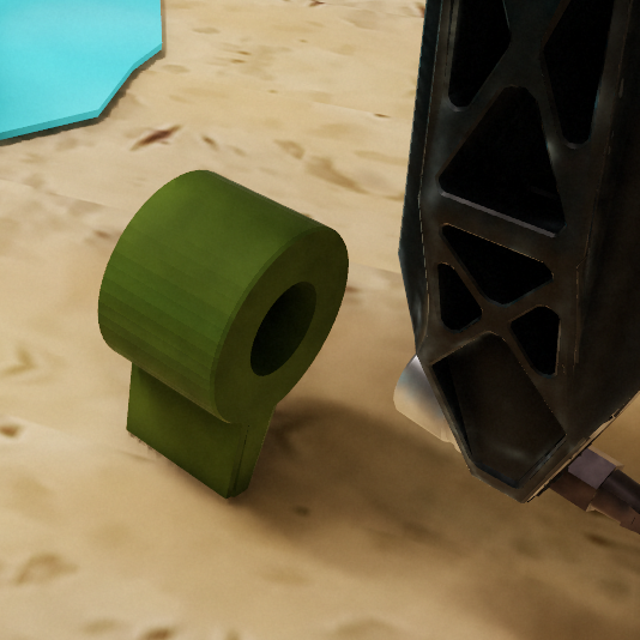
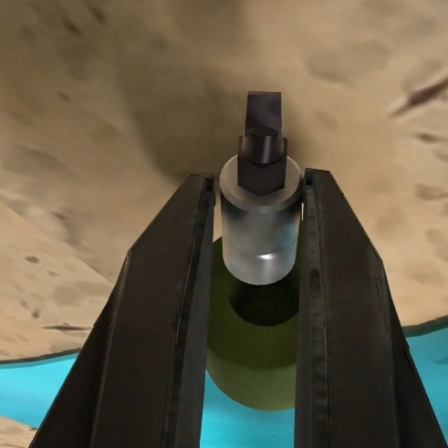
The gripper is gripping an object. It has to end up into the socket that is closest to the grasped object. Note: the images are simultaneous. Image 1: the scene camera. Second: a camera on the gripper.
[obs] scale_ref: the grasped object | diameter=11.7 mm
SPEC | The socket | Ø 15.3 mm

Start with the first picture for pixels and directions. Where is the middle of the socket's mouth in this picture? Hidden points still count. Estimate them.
(284, 329)
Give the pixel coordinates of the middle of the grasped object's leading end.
(420, 371)
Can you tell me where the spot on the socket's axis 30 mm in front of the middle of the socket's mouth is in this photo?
(475, 436)
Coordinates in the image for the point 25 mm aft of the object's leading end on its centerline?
(601, 485)
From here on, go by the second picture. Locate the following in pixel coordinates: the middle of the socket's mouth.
(266, 289)
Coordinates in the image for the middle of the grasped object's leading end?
(259, 254)
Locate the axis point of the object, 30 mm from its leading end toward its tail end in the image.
(263, 123)
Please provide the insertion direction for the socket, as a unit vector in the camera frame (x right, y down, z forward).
[0.09, 0.65, 0.75]
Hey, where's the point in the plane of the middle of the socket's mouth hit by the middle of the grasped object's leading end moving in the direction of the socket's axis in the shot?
(265, 313)
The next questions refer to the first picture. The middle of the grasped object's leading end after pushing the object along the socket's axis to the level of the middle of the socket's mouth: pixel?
(289, 300)
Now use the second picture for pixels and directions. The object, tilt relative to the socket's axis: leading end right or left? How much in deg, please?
left, 4.5°
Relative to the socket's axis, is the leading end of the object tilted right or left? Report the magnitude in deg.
left, 4.5°
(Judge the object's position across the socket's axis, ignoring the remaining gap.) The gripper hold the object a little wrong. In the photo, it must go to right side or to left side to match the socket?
Right side
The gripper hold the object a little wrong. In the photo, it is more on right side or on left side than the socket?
Left side
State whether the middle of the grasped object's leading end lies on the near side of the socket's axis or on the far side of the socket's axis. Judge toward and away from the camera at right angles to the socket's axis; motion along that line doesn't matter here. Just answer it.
near side
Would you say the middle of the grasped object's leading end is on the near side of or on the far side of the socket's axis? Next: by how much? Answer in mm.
near side, 5.0 mm
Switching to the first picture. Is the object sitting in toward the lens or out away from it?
in
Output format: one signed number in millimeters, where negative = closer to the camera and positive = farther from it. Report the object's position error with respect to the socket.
-3.2
